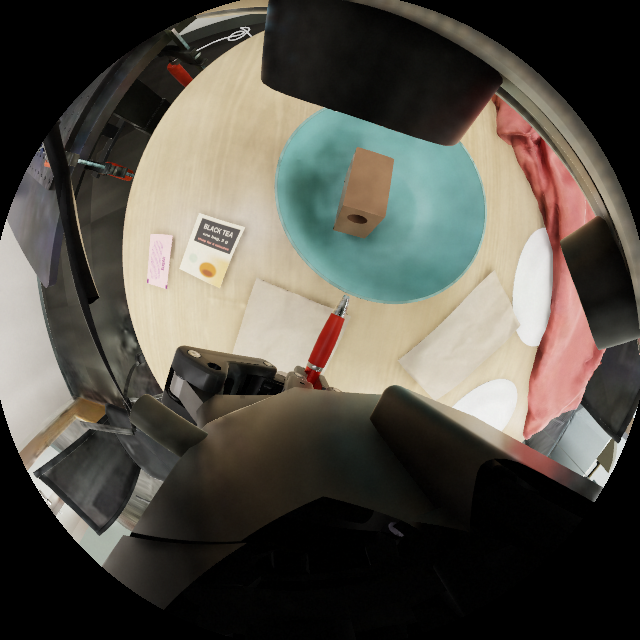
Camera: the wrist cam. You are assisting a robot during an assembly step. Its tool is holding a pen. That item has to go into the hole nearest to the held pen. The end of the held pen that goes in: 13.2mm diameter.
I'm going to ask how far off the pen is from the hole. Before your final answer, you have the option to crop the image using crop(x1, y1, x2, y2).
crop(250, 160, 430, 340)
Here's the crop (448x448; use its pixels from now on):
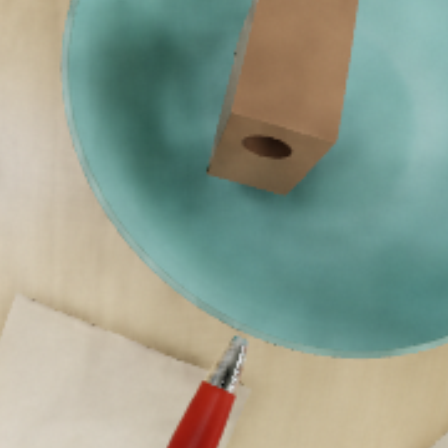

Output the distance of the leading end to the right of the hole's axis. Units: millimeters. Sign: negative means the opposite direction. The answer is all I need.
4.6

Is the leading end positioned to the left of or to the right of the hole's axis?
Right

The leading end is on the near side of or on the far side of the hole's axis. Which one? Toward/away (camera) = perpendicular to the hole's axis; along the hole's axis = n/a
Far side

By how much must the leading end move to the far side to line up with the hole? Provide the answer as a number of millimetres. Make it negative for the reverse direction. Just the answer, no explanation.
-3.0

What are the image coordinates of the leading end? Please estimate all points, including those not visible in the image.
[242, 337]

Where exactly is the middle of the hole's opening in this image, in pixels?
[267, 147]

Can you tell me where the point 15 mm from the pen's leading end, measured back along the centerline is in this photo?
[219, 387]

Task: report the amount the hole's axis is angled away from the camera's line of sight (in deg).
66

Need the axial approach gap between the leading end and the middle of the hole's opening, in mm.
55.2

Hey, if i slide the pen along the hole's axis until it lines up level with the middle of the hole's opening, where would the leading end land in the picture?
[281, 154]

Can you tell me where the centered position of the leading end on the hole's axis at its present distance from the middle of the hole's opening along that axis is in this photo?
[225, 332]

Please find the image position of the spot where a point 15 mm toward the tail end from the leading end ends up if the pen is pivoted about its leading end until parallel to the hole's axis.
[229, 390]
